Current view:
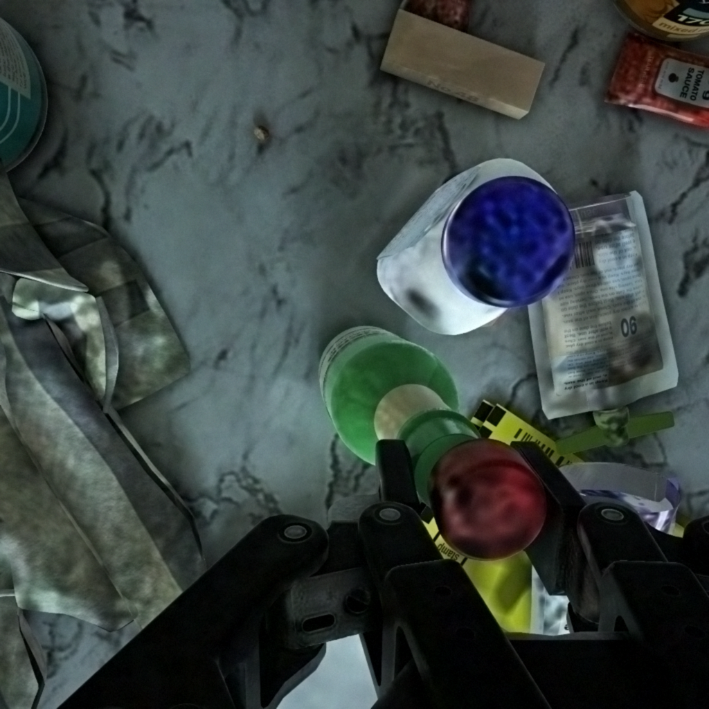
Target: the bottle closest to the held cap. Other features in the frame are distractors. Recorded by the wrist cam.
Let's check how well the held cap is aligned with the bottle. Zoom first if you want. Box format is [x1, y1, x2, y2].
[390, 370, 560, 540]
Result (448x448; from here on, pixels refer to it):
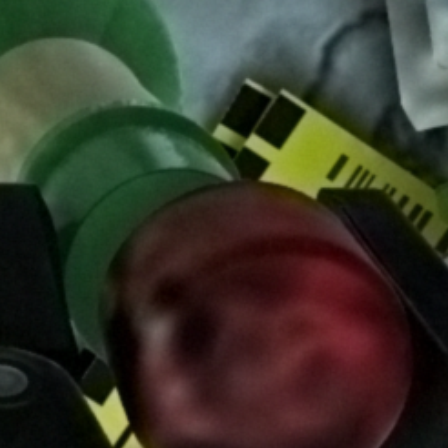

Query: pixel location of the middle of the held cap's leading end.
[232, 306]

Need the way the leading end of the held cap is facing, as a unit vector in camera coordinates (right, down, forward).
[-0.08, -0.26, 0.96]

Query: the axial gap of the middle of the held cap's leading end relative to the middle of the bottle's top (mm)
11 mm

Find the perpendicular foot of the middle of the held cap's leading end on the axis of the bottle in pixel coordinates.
[203, 318]

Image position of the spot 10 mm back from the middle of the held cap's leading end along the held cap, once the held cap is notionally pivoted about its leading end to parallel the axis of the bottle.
[264, 347]

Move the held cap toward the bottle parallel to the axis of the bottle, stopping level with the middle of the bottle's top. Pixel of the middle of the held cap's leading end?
[201, 266]

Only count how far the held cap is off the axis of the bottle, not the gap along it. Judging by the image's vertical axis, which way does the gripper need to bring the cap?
Down

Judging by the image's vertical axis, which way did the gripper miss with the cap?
Up

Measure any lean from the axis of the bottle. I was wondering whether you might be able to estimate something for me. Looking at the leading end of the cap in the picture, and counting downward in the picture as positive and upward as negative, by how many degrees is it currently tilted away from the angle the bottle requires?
-8°
